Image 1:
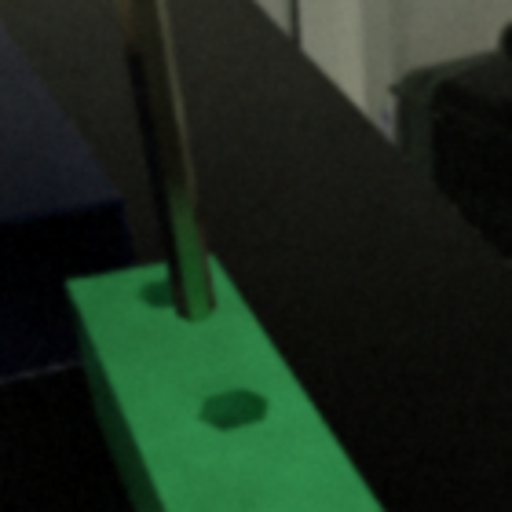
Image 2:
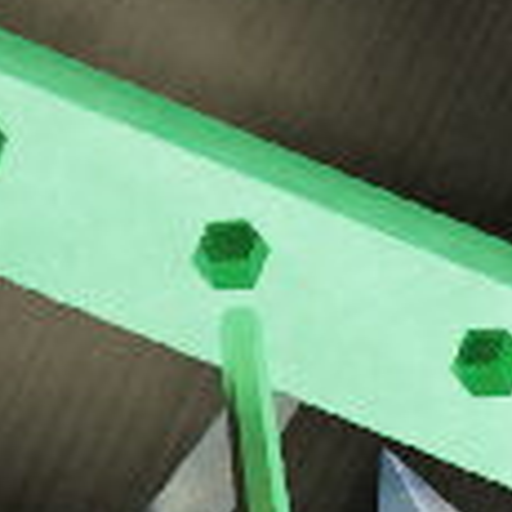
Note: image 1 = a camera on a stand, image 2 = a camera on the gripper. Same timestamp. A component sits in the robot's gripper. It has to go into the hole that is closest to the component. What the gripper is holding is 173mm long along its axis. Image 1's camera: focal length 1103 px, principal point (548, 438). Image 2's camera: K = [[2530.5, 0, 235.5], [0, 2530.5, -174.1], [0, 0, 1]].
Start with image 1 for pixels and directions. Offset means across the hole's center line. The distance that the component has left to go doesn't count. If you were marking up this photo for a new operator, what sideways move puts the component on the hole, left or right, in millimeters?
Right, 2.6 mm

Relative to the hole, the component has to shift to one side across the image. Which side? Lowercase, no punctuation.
right

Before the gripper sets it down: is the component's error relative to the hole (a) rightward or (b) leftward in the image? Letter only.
b

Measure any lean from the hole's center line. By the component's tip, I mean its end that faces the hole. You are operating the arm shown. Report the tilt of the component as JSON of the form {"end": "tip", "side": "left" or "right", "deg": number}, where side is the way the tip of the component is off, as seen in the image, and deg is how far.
{"end": "tip", "side": "left", "deg": 2}

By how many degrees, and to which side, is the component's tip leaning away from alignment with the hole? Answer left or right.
2 degrees, left

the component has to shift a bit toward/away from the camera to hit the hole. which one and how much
away, 2.2 mm

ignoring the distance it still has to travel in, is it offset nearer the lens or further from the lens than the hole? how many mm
nearer the lens, 2.2 mm
